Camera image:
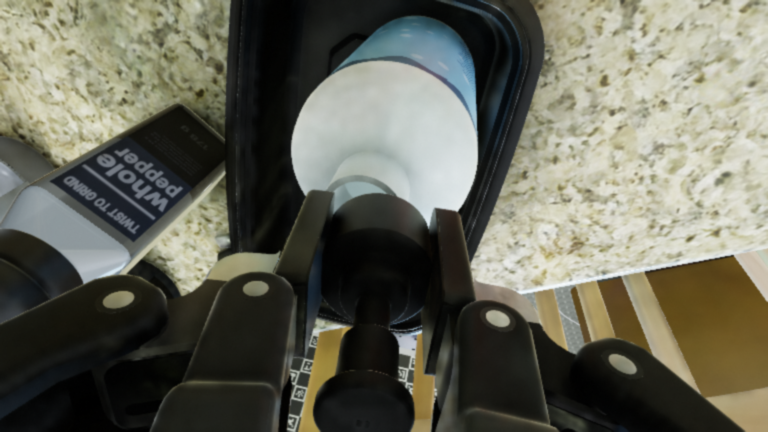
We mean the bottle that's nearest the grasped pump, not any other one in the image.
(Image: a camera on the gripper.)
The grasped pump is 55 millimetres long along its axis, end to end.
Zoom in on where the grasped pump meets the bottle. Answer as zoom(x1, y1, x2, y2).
zoom(180, 62, 550, 432)
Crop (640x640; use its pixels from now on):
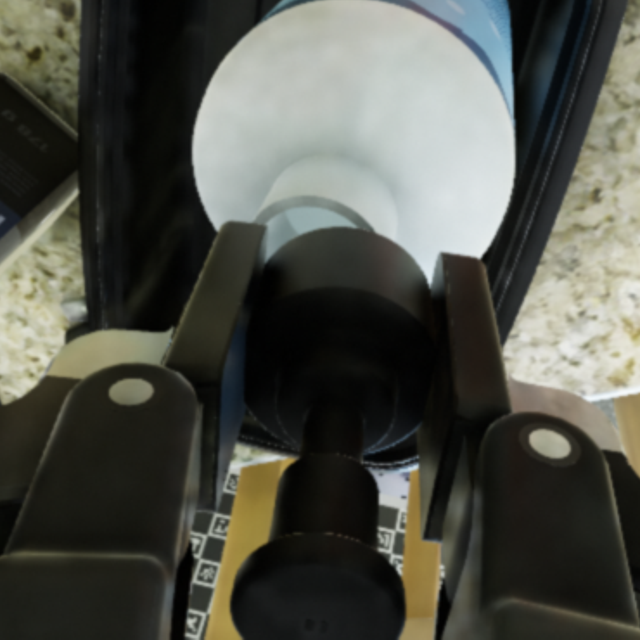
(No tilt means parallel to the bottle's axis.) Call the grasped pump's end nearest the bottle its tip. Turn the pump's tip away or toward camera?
toward
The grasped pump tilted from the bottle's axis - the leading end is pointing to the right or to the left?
Left
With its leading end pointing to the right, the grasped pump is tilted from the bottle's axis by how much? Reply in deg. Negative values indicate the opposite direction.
-6
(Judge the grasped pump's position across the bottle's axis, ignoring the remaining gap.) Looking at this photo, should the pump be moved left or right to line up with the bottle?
It should be moved left.
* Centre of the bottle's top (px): x=314, y=260
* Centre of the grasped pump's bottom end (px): x=343, y=305
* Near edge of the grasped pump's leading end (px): x=370, y=228
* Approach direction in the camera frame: [0.17, -0.54, 0.82]
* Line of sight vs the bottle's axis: 35 degrees
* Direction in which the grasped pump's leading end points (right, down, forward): [0.03, -0.46, 0.89]
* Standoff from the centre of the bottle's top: 8.8 mm
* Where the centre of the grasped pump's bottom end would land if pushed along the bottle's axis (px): x=352, y=274
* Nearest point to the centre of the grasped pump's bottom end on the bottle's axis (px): x=302, y=290
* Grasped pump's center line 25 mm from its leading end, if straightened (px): x=307, y=420
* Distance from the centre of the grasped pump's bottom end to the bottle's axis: 6.8 mm
